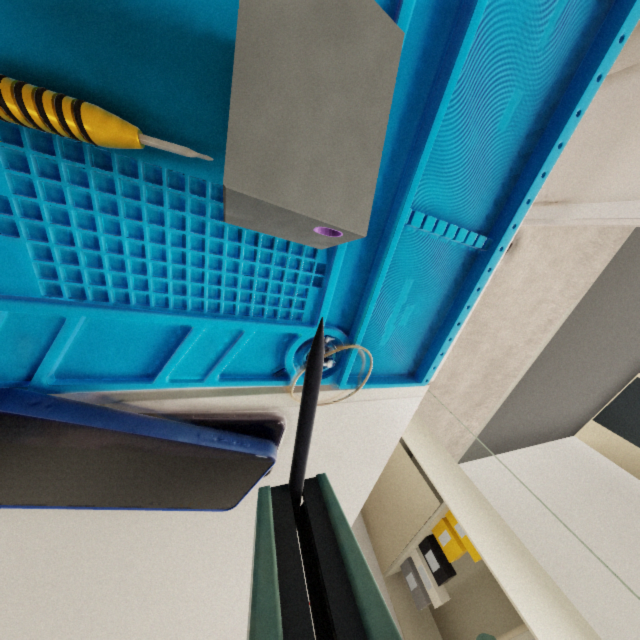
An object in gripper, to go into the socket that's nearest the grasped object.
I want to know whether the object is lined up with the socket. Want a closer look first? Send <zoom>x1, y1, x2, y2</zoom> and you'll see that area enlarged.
<zoom>200, 140, 460, 400</zoom>
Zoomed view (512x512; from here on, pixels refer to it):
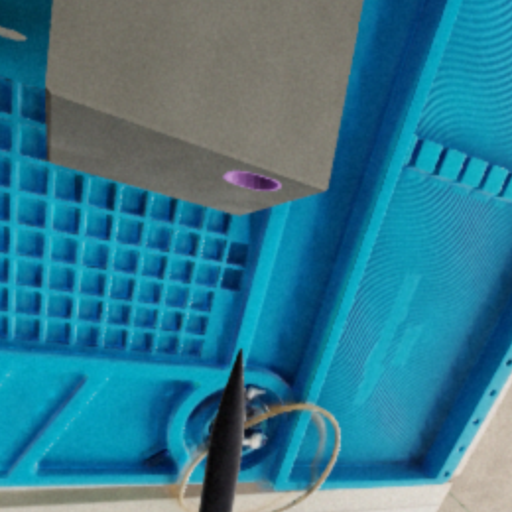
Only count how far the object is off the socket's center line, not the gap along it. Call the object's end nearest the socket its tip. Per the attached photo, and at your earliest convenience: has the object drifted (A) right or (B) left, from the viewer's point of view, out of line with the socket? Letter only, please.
A
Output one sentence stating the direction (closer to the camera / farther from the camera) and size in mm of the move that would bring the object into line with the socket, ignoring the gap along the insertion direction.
Move it 2 mm farther from the camera.
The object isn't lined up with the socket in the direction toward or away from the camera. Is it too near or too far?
Too near
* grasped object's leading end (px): (241, 348)
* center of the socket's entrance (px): (252, 181)
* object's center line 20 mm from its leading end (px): (224, 453)
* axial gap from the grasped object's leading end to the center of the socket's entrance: 0.028 m
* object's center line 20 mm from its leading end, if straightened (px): (222, 456)
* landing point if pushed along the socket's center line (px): (269, 181)
